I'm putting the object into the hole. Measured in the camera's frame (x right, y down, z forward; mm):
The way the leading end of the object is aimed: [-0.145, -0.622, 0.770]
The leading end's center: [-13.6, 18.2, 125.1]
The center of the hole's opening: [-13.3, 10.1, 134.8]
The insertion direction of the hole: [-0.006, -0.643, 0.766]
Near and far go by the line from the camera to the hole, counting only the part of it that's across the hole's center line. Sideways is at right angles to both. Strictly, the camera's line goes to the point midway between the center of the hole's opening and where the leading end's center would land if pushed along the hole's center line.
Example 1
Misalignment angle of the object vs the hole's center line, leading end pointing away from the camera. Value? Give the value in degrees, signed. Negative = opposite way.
2.2
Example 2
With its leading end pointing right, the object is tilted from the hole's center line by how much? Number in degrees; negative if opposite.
-7.8
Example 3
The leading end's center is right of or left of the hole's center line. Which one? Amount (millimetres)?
0.4 mm left
